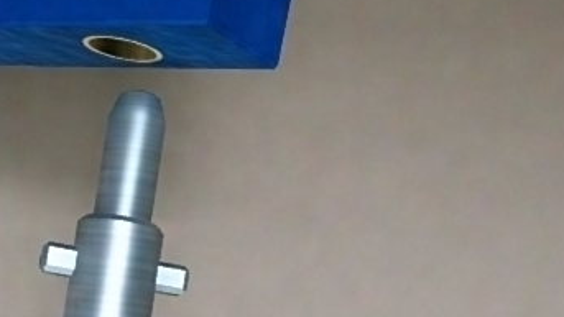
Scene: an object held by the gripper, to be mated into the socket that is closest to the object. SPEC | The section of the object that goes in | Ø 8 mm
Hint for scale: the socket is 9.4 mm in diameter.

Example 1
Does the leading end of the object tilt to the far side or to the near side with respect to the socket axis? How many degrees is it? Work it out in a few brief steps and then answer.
If it were straight, the object would be seen about 78° from end-on
It's seen about 74° from end-on
Its tail end leans 78 - 74 = 4° to the near side, so its leading end points to the far side
Final answer: far side, 4°

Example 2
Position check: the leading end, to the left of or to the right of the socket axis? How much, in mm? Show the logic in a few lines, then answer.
Leading end at [140, 95], socket at [122, 49]
Gap along the axis ≈ 5.3 mm
Pushed straight in, it lands at [148, 56]
Its miss has a component of 26.6 px right
Scale that way ≈ 7.4 px/mm
Offset = 26.6 / 7.4 = 3.6 mm
Final answer: right, 3.6 mm

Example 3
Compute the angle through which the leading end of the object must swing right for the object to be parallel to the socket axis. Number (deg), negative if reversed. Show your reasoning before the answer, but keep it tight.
Leading end at [140, 95]
20 mm back along its center line: [118, 241]
If it were straight, that would be at [114, 241]
The difference has a component of 4.3 px right
At about 7.28 px/mm, that's 4.3 / 7.28 = 0.6 mm
Its tail end leans asin(0.6 / 20) = 2° that way, so its leading end points left
Final answer: 2

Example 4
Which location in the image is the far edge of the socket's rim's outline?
[121, 58]

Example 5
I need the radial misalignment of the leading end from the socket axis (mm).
3.8 mm
